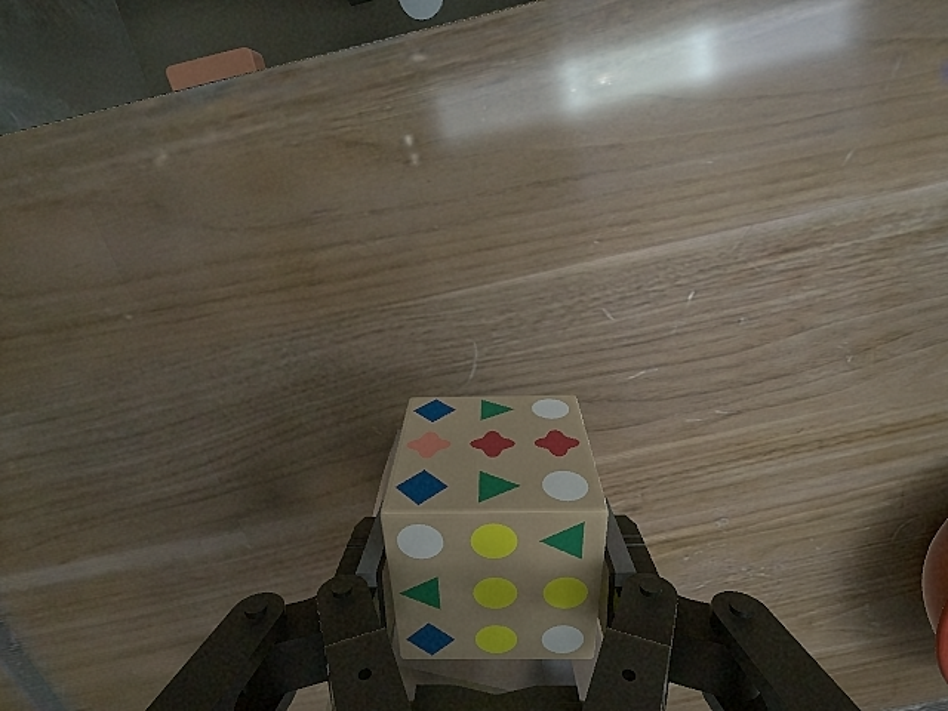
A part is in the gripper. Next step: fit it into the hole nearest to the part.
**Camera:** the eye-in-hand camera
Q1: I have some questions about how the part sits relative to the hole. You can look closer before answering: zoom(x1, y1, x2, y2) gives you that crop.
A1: zoom(210, 241, 680, 711)
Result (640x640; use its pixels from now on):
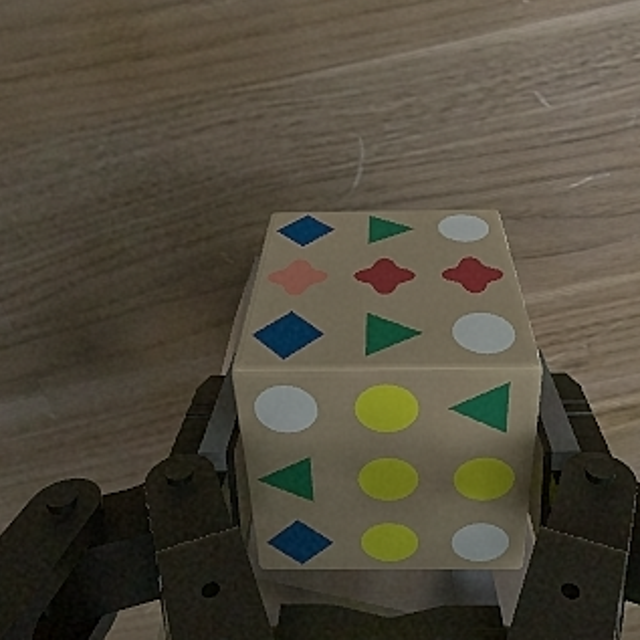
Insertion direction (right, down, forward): [-0.32, 0.89, 0.33]
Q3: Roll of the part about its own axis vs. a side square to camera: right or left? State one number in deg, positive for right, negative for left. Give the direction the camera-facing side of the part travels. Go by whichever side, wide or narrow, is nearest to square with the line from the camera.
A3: 0
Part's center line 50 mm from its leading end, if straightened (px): [463, 297]
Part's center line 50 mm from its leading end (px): [385, 300]
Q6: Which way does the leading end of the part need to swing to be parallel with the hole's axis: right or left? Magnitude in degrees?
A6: Left, 17°
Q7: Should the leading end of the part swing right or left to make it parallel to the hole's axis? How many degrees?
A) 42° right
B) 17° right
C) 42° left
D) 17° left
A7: D
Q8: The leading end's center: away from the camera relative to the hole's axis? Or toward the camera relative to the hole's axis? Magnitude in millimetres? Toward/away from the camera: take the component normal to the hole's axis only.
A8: Toward, 4.1 mm
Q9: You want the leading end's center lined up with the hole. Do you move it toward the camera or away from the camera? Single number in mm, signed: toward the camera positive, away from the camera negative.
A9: -4.1
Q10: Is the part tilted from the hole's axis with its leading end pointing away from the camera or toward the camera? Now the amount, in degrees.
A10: Away, 13°
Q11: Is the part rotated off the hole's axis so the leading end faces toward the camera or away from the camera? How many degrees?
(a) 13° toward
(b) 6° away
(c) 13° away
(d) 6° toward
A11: c
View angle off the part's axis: 41°
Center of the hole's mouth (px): [372, 496]
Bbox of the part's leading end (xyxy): [259, 381, 523, 572]
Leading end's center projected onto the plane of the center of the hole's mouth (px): [369, 507]
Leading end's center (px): [388, 463]
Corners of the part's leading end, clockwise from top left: [288, 382], [488, 381], [523, 572], [259, 571]
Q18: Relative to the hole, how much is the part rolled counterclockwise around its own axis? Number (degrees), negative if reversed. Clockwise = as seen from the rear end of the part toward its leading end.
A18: -2
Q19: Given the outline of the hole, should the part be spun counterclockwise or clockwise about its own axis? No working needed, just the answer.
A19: Counterclockwise
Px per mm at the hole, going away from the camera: 2.8
